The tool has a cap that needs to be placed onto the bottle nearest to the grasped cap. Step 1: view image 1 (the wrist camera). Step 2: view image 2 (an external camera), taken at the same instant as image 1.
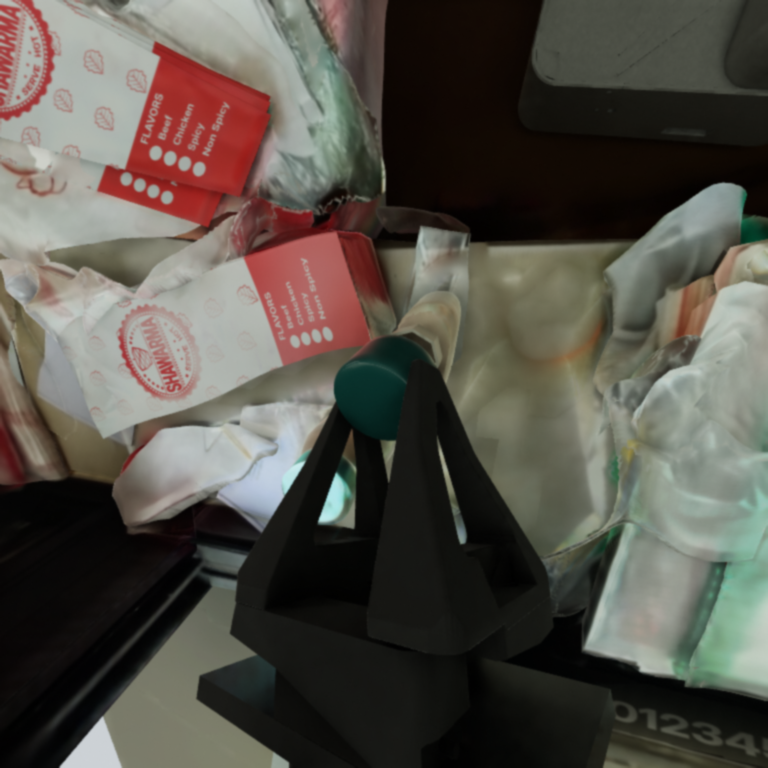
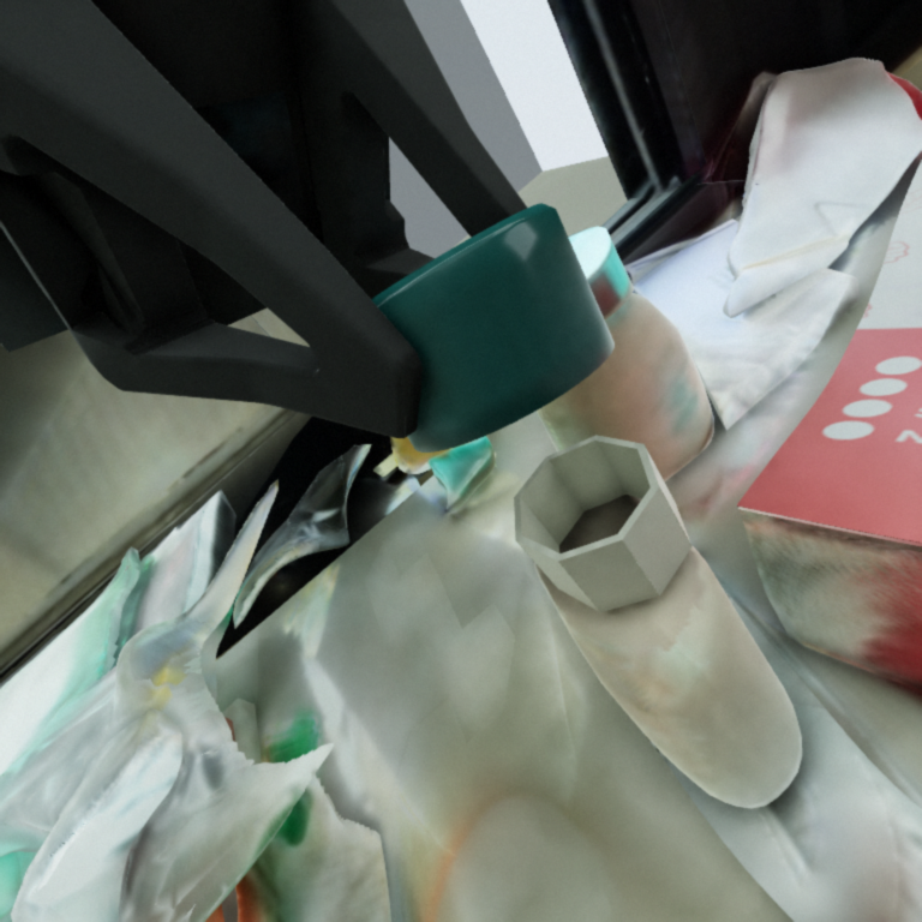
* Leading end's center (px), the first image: (397, 374)
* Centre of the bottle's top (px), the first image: (408, 359)
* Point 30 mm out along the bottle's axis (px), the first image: (394, 376)
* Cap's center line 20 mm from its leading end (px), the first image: (376, 401)
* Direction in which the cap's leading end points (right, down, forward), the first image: [0.41, -0.50, 0.76]
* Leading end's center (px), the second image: (508, 392)
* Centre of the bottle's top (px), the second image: (578, 492)
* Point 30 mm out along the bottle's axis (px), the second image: (498, 375)
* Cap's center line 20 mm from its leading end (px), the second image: (448, 277)
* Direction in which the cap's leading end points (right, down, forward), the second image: [0.48, 0.83, 0.28]
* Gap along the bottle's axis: 26.3 mm
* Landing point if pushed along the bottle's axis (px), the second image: (577, 492)
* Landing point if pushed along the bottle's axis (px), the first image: (408, 360)
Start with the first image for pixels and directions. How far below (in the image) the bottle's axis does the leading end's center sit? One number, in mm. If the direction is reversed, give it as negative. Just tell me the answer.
0.3
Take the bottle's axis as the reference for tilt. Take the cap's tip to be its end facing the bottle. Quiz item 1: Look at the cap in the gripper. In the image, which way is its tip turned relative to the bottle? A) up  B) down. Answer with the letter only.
A
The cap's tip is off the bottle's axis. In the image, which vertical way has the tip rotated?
Up
